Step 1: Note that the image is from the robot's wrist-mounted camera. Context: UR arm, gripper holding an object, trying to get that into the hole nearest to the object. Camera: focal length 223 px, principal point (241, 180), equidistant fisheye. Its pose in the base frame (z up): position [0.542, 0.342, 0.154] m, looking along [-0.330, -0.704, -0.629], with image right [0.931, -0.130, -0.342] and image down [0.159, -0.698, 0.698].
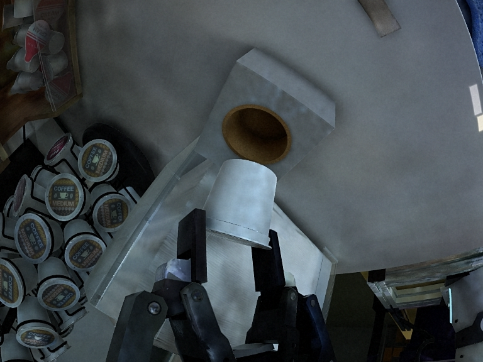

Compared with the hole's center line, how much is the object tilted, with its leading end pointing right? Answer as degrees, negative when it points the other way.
-9
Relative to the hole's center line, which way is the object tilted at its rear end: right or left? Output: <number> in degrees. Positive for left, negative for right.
-9
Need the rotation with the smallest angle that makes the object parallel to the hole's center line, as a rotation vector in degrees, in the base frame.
[-22, 0, 0]
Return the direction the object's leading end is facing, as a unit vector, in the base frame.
[0.00, 0.37, -0.93]
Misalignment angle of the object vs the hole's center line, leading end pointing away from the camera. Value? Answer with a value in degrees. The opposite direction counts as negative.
-20
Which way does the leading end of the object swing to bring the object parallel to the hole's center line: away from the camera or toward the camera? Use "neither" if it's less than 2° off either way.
Away
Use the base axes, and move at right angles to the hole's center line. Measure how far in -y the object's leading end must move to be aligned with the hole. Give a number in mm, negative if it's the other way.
-16
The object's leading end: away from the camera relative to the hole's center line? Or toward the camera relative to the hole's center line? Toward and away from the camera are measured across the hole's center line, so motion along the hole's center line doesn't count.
Away
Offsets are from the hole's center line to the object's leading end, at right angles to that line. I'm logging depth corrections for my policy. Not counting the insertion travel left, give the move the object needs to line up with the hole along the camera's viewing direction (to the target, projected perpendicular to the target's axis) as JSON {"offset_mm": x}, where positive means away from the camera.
{"offset_mm": -14}
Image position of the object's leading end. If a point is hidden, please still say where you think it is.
(249, 172)
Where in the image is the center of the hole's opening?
(255, 136)
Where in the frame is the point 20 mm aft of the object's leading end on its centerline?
(241, 200)
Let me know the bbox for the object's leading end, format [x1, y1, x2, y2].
[222, 158, 277, 183]
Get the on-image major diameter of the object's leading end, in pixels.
56 px
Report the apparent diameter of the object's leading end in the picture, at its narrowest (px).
21 px
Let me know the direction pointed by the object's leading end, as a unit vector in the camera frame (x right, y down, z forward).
[0.27, -0.91, 0.32]
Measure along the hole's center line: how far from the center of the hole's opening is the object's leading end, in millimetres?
18 mm
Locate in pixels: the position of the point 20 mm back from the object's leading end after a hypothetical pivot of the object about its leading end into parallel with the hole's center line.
(238, 194)
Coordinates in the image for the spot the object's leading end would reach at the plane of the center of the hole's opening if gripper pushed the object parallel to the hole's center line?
(257, 155)
